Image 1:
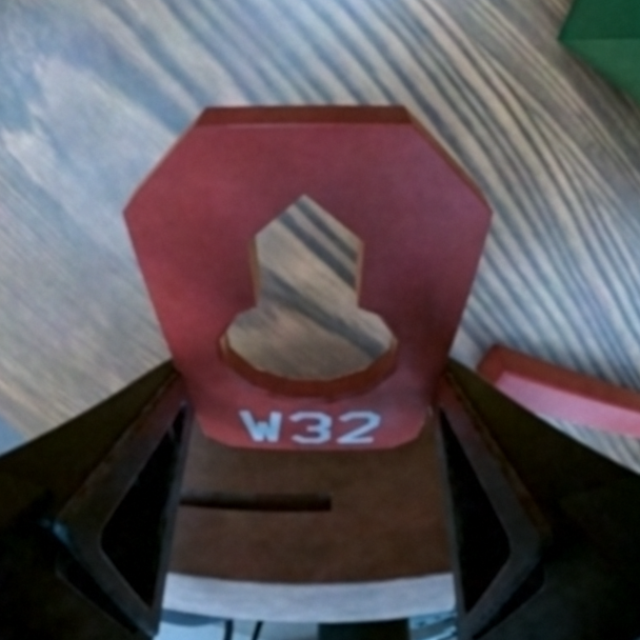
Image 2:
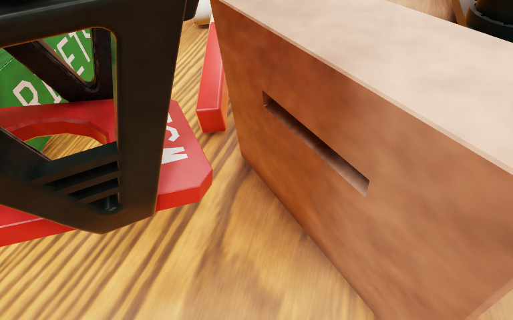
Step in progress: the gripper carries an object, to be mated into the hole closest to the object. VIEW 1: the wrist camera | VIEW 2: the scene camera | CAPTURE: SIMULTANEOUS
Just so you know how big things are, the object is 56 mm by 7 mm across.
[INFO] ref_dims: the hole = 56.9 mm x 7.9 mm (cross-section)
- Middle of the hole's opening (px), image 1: [244, 501]
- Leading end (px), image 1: [311, 438]
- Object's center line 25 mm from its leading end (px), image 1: [310, 395]
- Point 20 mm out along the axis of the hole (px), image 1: [231, 467]
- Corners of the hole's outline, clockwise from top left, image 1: [166, 486], [331, 492], [331, 511], [160, 503]
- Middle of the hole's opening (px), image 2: [306, 136]
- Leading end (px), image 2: [192, 138]
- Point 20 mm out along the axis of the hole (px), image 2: [256, 161]
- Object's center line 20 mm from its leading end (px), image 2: [134, 146]
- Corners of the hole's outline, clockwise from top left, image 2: [261, 89], [369, 180], [365, 197], [263, 106]
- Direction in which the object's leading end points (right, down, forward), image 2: [0.89, -0.17, 0.41]
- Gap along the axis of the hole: 32.5 mm
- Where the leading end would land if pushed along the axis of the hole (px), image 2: [267, 104]
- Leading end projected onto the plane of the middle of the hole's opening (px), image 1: [321, 499]
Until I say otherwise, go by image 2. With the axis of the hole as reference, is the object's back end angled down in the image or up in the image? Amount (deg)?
16° up
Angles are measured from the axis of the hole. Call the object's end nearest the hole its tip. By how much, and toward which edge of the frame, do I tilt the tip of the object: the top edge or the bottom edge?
16° toward the top edge
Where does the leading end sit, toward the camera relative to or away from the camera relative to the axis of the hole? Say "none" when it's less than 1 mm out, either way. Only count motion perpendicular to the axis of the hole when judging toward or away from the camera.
Away
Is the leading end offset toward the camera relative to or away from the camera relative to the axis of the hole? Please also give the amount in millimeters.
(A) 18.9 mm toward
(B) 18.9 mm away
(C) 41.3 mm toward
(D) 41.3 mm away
B
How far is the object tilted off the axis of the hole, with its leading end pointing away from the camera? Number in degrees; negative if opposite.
7
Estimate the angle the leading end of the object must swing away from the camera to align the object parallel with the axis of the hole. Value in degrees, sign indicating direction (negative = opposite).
-7
